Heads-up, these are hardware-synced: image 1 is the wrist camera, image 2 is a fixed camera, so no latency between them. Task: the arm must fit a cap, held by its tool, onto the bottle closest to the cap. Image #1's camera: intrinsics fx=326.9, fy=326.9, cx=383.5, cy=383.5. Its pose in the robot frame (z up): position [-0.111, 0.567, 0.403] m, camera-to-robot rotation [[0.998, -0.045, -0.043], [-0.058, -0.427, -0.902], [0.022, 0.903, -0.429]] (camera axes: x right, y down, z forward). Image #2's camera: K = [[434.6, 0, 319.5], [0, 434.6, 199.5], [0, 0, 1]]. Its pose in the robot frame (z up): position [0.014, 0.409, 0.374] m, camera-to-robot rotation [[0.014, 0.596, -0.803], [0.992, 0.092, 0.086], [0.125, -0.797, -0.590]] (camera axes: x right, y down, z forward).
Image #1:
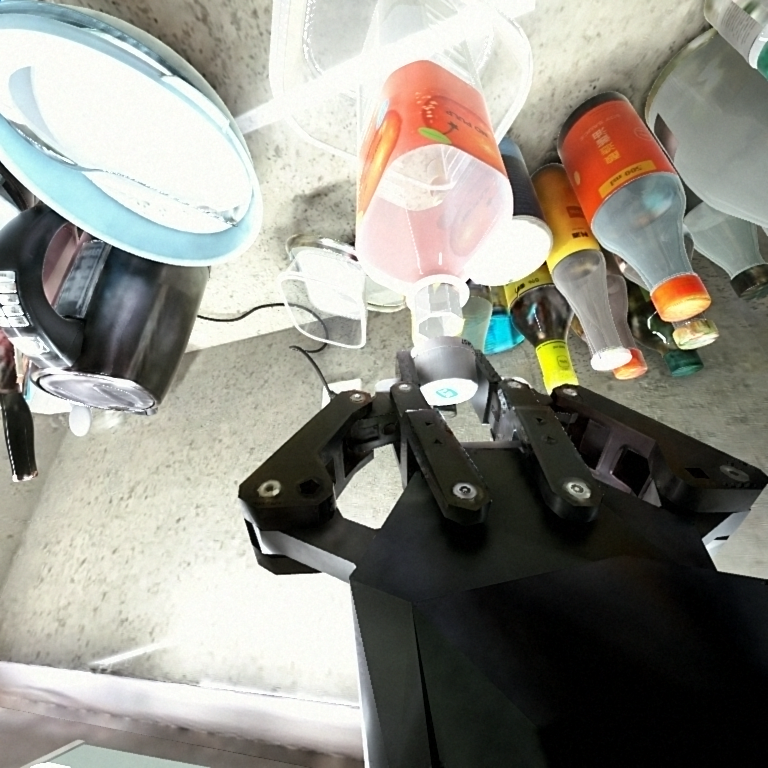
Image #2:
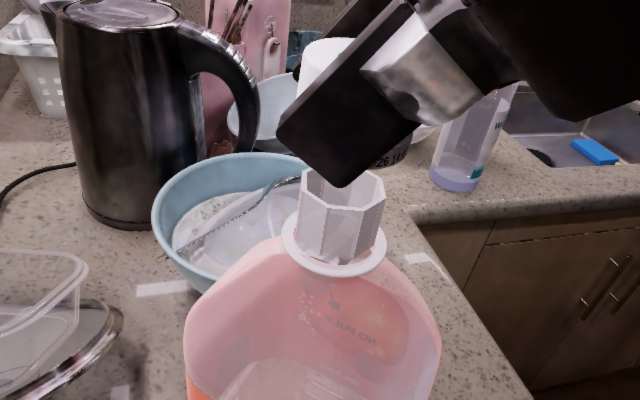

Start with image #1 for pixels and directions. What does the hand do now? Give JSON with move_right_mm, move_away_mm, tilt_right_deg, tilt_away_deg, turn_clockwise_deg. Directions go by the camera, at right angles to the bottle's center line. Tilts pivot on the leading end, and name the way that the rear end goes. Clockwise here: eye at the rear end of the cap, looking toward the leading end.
{"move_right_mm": -0.1, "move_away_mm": -0.4, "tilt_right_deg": -1, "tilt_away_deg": 0, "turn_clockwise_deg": 0}
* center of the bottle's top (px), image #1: (438, 327)
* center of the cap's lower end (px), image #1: (441, 353)
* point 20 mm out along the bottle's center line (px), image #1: (442, 361)
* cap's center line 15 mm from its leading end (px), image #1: (445, 380)
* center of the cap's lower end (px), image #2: (350, 138)
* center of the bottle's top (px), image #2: (343, 183)
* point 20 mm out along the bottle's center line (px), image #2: (355, 120)
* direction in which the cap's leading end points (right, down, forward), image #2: [-0.13, 0.79, 0.60]
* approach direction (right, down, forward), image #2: [-0.13, 0.80, 0.59]
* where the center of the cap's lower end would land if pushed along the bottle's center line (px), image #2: (341, 184)
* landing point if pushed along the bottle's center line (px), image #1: (438, 328)

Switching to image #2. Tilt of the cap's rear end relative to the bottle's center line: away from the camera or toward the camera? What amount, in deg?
1 degree toward
